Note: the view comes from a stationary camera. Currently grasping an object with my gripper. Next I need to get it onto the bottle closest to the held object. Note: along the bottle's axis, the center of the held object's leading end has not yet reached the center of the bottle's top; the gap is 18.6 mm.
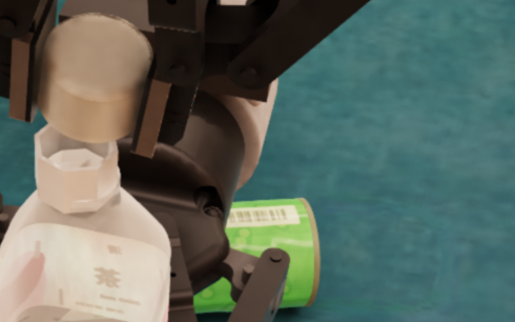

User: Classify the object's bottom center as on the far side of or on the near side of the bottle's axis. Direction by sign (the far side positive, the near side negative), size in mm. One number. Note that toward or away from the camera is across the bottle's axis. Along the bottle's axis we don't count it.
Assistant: -1.4
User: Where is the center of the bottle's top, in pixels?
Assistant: (76, 142)
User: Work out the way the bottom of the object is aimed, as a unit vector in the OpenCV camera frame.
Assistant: [-0.11, 0.53, 0.84]
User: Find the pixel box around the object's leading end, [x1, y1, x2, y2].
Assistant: [37, 56, 146, 143]
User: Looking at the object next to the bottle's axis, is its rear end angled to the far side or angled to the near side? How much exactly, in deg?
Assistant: 12° to the near side
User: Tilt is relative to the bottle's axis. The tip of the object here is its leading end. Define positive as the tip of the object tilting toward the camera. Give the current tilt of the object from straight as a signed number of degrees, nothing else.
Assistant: -12
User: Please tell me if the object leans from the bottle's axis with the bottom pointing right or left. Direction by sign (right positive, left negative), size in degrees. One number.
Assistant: -5
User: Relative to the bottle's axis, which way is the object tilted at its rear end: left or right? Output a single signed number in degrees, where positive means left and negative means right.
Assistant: -5
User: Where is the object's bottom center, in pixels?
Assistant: (92, 99)
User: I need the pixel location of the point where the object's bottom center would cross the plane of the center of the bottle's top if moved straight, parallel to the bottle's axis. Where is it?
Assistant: (90, 146)
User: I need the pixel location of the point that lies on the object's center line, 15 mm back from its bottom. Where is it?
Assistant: (97, 66)
